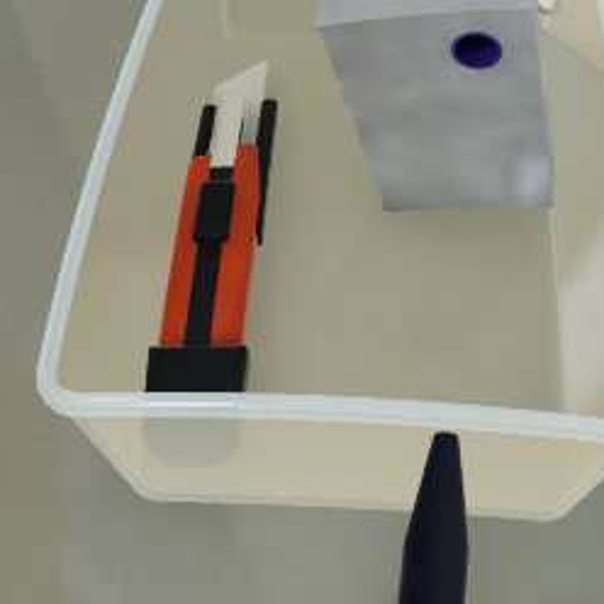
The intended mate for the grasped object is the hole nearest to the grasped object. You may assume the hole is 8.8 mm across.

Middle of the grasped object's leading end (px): (446, 431)
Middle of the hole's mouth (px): (476, 51)
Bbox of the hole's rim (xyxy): [454, 35, 498, 66]
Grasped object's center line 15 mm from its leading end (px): (438, 523)
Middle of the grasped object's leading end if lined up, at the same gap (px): (448, 419)
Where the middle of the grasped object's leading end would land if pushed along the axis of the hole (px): (475, 65)

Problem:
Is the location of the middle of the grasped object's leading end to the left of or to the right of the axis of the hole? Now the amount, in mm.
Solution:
Left, 0.1 mm

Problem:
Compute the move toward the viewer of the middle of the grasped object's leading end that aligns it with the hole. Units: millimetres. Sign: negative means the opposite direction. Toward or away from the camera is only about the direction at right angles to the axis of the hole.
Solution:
4.1

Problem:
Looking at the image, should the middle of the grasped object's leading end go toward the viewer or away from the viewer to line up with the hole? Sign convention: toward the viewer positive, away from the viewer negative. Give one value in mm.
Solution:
4.1
